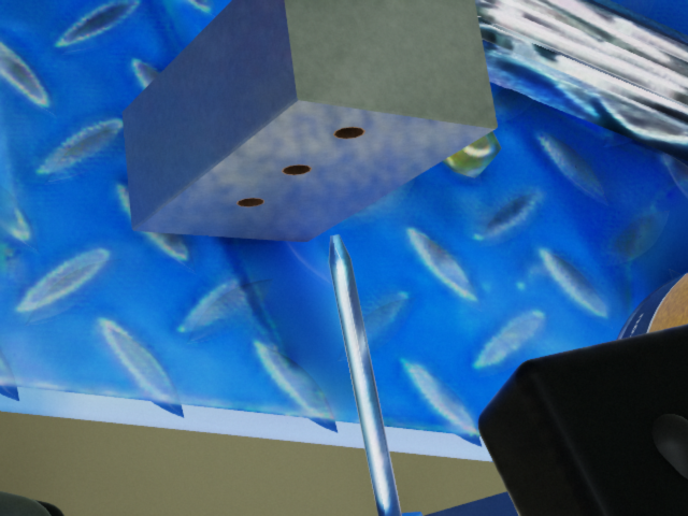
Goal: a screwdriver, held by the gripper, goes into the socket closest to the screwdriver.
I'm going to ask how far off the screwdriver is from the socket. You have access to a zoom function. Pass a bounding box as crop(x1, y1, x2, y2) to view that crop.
crop(210, 80, 460, 330)
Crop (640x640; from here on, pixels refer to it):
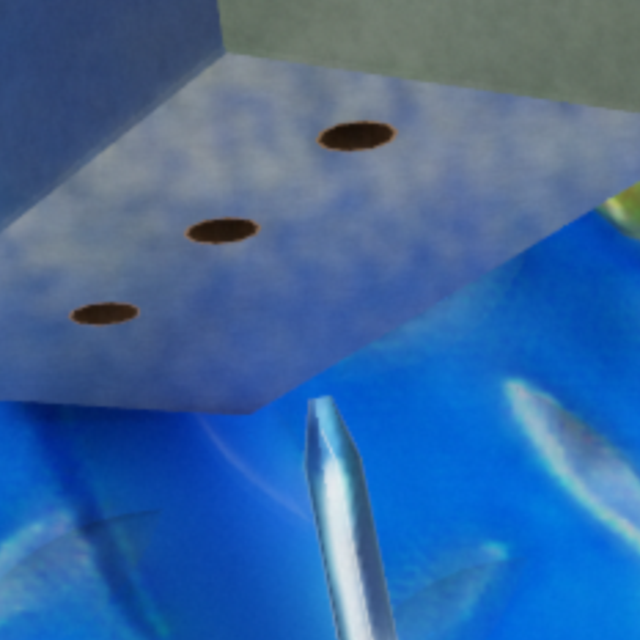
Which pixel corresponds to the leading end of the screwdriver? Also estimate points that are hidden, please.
(319, 397)
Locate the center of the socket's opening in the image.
(222, 231)
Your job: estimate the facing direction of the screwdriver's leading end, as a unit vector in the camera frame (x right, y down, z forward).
[-0.20, -0.98, 0.08]
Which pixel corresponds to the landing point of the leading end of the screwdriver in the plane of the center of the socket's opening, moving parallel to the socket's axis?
(296, 225)
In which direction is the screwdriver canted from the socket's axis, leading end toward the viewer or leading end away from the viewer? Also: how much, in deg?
Toward, 11°
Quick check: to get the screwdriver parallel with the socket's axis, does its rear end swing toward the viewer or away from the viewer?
Toward
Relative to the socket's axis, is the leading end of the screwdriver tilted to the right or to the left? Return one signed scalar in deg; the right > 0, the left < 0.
-4
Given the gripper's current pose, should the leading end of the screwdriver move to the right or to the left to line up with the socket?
Left
